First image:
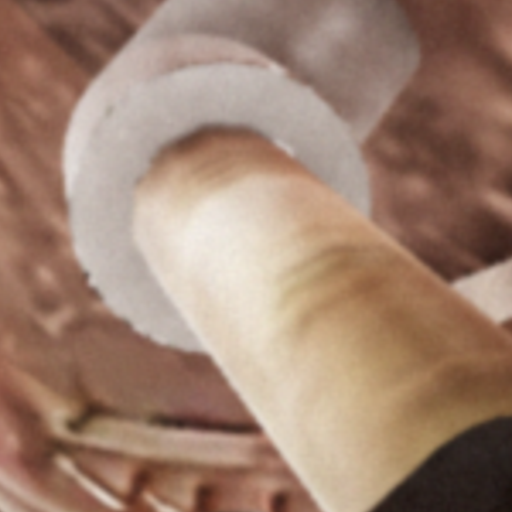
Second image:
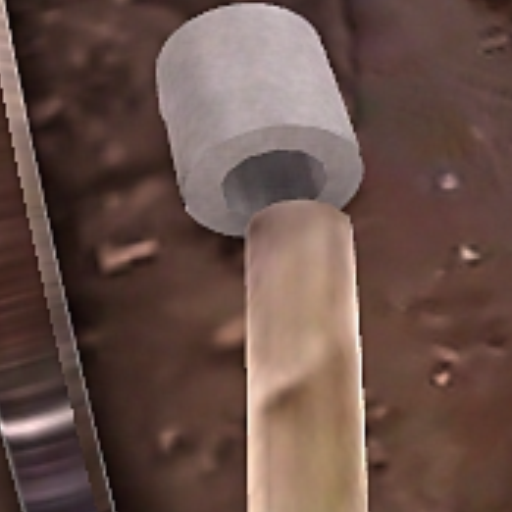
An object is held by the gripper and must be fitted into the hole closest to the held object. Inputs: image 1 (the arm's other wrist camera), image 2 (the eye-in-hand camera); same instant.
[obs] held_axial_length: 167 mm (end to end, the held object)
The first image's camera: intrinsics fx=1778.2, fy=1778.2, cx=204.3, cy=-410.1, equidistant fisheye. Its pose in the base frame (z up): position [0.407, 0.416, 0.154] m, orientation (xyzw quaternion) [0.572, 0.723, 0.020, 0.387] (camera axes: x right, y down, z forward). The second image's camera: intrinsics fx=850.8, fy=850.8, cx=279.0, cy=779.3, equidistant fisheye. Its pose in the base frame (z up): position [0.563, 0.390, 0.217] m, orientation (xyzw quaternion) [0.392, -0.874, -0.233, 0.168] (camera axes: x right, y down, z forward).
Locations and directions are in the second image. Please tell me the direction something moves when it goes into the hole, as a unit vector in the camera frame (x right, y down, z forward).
[-0.19, -0.98, 0.01]

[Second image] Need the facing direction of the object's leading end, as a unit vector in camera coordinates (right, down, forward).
[-0.02, -1.00, -0.02]

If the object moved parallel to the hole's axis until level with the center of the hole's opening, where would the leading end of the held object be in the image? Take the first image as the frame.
(208, 193)

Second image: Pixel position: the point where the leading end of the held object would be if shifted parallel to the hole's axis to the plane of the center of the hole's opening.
(286, 183)

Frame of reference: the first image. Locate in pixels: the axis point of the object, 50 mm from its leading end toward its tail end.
(379, 383)

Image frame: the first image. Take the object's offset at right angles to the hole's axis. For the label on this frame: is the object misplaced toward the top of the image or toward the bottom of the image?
Top

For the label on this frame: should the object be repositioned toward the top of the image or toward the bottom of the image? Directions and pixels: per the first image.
Bottom

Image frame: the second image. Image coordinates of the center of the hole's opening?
(274, 184)

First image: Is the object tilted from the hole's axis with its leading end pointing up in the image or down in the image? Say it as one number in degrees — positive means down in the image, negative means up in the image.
-6

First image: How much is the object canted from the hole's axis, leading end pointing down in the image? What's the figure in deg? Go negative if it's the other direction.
-6

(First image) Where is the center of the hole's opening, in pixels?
(222, 209)

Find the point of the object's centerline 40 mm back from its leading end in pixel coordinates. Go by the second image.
(306, 432)

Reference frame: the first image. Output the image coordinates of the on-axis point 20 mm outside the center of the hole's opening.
(244, 244)

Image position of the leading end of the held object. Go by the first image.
(219, 211)

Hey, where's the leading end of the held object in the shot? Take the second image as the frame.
(299, 229)

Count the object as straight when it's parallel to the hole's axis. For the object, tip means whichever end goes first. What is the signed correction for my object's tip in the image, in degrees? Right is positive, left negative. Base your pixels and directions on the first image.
8°

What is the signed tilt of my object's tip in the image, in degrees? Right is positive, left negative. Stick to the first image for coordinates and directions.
-8°

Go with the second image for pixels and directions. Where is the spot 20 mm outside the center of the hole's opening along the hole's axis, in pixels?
(296, 268)
